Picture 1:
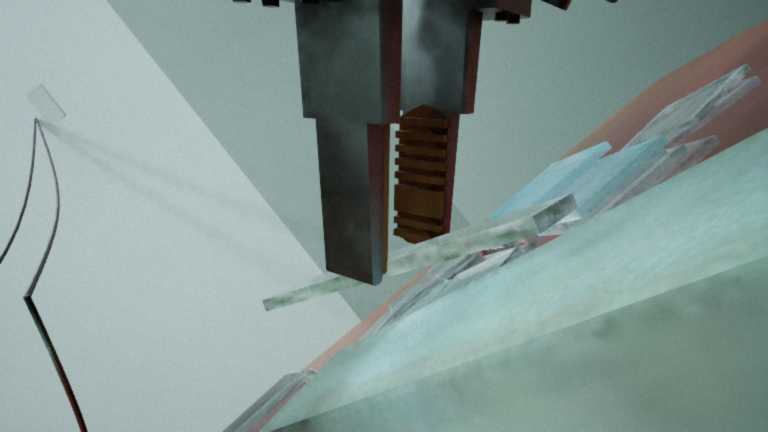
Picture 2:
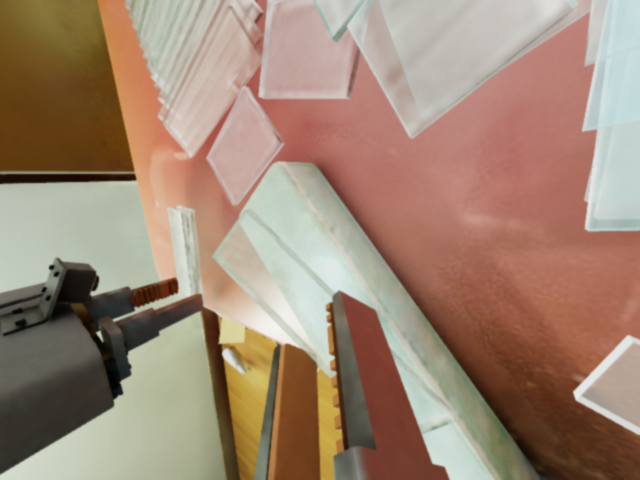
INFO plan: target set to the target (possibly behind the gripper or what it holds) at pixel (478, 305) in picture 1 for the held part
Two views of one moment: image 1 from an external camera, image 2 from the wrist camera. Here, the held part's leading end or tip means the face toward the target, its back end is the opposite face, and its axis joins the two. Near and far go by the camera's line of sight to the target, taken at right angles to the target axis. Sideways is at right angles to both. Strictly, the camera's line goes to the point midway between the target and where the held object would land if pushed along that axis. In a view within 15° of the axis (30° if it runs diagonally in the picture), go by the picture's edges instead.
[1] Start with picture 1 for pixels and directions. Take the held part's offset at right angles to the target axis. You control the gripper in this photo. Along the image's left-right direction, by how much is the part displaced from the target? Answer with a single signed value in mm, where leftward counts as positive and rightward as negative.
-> +9.8 mm

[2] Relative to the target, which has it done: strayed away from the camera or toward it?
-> away

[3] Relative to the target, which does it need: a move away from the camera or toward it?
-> toward

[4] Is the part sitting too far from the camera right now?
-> Yes

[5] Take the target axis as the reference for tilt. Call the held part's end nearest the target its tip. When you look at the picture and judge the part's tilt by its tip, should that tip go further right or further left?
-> The tip should go further right.

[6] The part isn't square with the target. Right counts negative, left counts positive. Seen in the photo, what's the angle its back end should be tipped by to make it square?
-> 17.6°

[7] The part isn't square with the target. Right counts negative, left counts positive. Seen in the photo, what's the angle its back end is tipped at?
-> -17.6°
